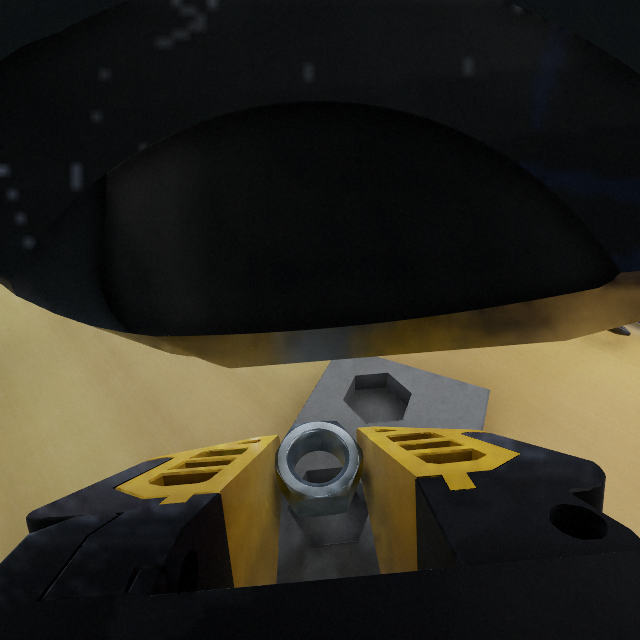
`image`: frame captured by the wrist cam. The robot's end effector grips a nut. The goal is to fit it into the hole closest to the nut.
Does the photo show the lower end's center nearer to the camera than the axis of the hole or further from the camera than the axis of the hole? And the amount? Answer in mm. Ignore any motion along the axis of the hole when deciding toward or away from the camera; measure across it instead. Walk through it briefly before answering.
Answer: Lower end at (319, 476), hole at (330, 503)
Gap along the axis ≈ 17.5 mm
Pushed straight in, it lands at (321, 504)
Its miss has a component of 0.3 px nearer to the camera
Scale that way ≈ 3.19 px/mm
Offset = 0.3 / 3.19 = 0.1 mm
=> 0.1 mm nearer
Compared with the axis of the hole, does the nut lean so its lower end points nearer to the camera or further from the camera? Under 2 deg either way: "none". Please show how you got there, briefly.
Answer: If it were straight, the nut would be seen about 28° from end-on
It's seen about 27° from end-on
Its upper end leans 28 - 27 = 1° nearer to the camera, so its lower end points further from the camera
=> none
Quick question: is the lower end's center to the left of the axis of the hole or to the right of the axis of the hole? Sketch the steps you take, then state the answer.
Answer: Lower end at (319, 476), hole at (330, 503)
Gap along the axis ≈ 17.5 mm
Pushed straight in, it lands at (321, 504)
Its miss has a component of 9.5 px to the left
Scale that way ≈ 3.18 px/mm
Offset = 9.5 / 3.18 = 3.0 mm
=> Left
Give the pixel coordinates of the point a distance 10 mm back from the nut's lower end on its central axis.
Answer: (318, 459)
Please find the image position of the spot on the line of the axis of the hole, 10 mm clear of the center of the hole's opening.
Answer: (330, 488)
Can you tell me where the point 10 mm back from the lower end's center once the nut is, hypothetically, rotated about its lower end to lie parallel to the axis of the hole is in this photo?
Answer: (317, 458)
